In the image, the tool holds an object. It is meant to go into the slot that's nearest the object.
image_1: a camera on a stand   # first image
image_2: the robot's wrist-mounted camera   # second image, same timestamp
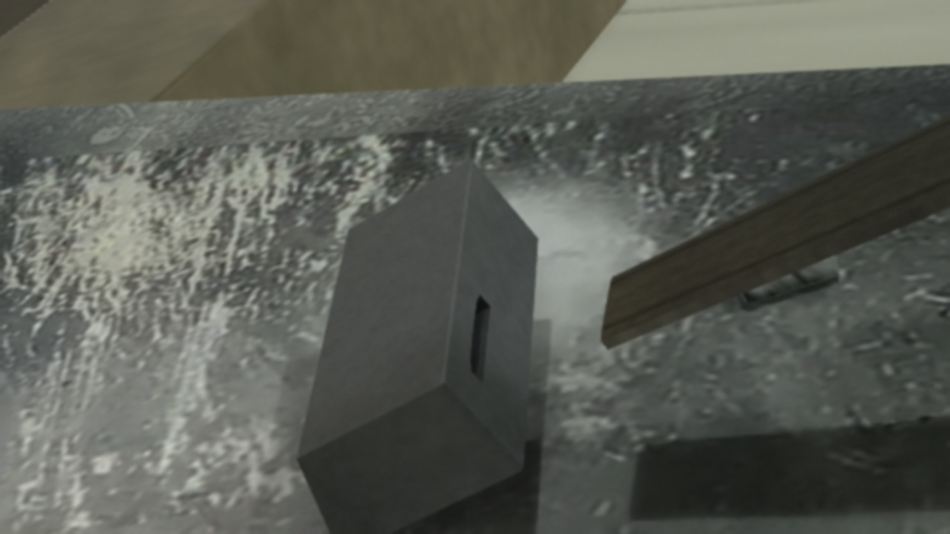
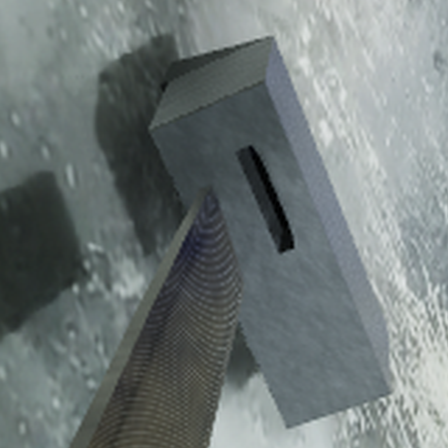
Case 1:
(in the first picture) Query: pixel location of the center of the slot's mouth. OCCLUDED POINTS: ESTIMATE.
(479,336)

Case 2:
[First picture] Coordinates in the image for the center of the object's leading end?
(609,311)

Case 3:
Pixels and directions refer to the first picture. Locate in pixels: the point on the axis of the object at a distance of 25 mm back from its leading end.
(753,245)

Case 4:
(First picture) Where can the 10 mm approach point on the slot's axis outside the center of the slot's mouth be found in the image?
(531,309)

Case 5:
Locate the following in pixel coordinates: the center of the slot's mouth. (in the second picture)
(267,200)

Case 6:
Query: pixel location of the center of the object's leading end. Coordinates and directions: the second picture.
(224,239)

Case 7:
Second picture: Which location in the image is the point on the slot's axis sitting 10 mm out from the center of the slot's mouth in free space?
(264,222)

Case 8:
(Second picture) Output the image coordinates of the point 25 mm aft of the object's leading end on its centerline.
(203,301)

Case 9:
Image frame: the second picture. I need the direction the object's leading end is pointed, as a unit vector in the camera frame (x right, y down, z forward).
[0.13, -0.55, 0.82]

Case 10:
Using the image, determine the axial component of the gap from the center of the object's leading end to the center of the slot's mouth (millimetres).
21.6

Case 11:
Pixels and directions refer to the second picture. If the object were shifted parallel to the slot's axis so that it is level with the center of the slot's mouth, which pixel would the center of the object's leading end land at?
(234,190)

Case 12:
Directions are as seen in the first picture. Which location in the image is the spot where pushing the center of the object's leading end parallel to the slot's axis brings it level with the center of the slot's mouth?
(494,369)

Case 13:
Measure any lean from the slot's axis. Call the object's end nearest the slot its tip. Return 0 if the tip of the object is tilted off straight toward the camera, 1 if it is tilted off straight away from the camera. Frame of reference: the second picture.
1

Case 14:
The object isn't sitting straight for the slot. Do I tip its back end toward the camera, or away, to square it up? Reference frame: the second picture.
Away

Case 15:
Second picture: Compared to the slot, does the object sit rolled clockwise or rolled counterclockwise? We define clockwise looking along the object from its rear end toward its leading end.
Clockwise

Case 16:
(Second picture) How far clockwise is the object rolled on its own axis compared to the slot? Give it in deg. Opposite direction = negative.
6

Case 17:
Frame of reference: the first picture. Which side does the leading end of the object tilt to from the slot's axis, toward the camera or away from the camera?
Away

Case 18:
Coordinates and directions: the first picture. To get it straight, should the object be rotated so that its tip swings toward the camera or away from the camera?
Toward the camera
